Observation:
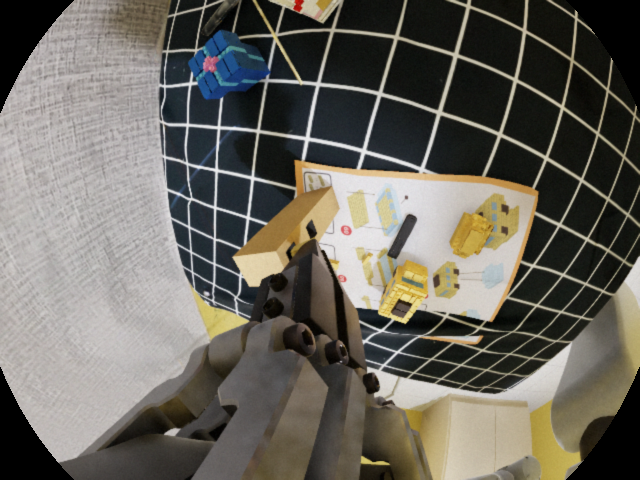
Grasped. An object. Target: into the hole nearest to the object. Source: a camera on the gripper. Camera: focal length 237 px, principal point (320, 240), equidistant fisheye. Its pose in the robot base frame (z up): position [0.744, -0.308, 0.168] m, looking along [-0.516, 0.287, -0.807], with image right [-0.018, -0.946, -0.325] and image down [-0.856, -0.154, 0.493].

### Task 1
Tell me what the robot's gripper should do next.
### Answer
Tilt the object's back end 14° toward the bottom of the picture and 3° toward the viewer, pivoting on its leading end. Turn it 3° anticlockwise, as seen from its back end. Move the object 1 mm toward the top of the picture and 3 mm away from the viewer. Then push it straight in.

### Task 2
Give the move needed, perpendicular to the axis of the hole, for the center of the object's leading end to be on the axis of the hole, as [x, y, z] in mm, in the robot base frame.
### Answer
[-0.8, -0.3, -3.1]

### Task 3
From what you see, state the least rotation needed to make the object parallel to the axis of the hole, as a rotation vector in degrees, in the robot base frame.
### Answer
[-8, -3, -11]

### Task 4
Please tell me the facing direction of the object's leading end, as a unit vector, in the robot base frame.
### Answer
[-0.49, 0.86, 0.15]

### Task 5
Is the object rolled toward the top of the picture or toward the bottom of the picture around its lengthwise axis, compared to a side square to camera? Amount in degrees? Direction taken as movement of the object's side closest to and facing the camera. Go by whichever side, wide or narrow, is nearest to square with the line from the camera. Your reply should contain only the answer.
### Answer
19° down
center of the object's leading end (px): (296, 256)
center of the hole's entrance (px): (293, 254)
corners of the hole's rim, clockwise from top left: (293, 242), (300, 257), (293, 267), (286, 252)
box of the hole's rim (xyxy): [286, 242, 300, 267]
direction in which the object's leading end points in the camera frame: [-0.85, 0.36, 0.37]
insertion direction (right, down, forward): [-0.89, 0.13, 0.44]
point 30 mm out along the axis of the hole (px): (351, 247)
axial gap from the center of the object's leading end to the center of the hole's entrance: 3 mm
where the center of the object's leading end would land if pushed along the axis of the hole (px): (290, 256)
